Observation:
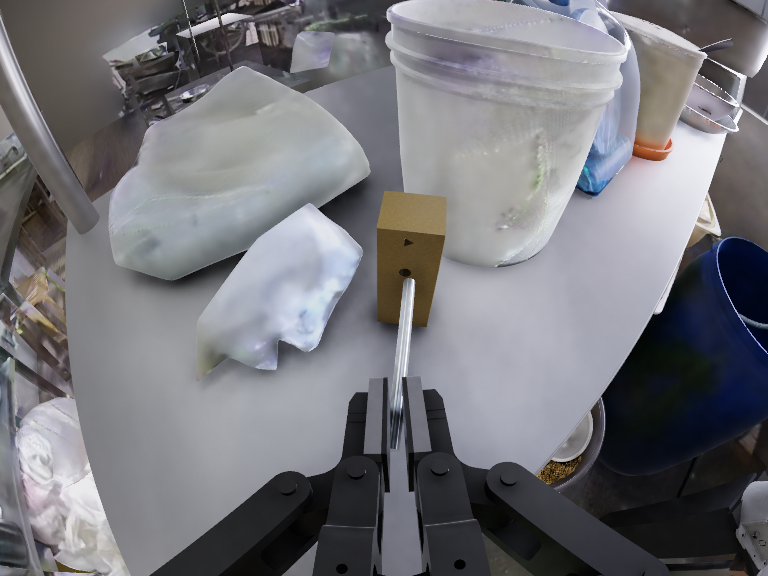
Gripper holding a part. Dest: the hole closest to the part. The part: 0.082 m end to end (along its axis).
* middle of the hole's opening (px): [405, 272]
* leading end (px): [409, 281]
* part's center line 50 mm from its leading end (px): [400, 375]
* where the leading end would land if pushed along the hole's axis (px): [410, 270]

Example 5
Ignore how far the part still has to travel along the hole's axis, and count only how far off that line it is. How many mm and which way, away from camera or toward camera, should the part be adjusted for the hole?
2.1 mm away from the camera.

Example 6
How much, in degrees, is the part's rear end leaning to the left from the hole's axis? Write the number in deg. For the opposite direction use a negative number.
-0.9
